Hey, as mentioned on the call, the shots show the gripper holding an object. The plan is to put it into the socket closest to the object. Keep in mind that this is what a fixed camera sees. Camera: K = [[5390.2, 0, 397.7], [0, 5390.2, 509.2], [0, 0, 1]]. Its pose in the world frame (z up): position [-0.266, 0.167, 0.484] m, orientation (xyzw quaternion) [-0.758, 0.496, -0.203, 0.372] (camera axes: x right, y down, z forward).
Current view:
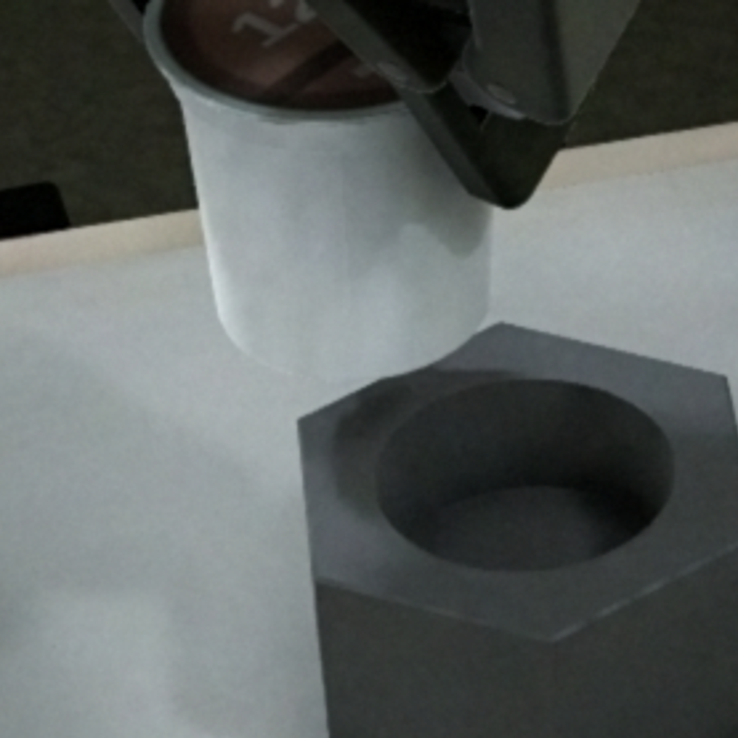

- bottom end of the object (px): [355, 302]
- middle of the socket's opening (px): [524, 473]
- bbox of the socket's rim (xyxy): [373, 379, 675, 571]
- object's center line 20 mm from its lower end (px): [346, 177]
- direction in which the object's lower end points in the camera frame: [0.05, 0.78, 0.62]
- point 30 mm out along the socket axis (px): [513, 292]
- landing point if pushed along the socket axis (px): [364, 411]

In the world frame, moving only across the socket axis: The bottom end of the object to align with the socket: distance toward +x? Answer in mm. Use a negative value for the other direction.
-4.1

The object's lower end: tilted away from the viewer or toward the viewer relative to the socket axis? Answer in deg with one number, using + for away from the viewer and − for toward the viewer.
-1.2

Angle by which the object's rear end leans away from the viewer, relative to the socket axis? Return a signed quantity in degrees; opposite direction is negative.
1.2

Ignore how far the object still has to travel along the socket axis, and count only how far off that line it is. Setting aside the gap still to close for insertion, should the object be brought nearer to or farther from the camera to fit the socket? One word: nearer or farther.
nearer

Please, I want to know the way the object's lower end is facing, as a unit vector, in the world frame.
[-0.02, 0.00, -1.00]

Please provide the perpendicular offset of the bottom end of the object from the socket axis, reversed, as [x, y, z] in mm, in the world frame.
[-4.1, -25.2, 0.0]

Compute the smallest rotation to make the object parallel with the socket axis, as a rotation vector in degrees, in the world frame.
[0, -1, 0]
